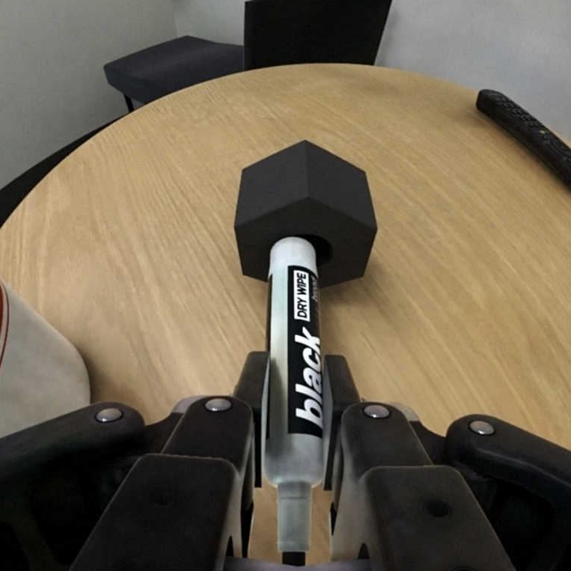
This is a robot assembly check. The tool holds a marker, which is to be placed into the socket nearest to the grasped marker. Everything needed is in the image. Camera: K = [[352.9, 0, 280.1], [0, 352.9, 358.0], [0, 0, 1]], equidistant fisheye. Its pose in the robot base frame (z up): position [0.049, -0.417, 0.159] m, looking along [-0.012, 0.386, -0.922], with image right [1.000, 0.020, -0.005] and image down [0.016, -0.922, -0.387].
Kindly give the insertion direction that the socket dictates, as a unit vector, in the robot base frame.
[0.00, 1.00, 0.00]
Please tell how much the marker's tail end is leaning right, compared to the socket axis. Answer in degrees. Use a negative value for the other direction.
0.6
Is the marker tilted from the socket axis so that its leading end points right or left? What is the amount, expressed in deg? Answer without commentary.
left, 0.6 degrees
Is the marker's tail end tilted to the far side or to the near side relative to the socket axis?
near side
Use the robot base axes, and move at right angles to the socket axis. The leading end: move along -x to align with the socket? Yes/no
no
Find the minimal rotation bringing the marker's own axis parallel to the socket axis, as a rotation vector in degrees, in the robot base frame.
[12, 0, 0]
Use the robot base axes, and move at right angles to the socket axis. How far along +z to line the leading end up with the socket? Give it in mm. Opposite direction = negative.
-1.7
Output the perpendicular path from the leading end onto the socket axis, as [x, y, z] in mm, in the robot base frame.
[5.1, 0.0, -1.7]
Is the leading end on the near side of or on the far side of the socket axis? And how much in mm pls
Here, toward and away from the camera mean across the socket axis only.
near side, 1.9 mm
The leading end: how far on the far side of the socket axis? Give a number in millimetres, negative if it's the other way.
-1.9
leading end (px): (292, 254)
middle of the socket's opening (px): (304, 253)
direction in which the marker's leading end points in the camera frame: [0.02, -0.82, 0.57]
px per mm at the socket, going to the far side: 1.5
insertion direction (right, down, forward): [0.02, -0.92, 0.39]
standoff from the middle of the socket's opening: 2.0 mm
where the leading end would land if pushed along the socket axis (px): (292, 250)
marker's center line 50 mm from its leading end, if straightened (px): (292, 366)
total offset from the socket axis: 5.4 mm
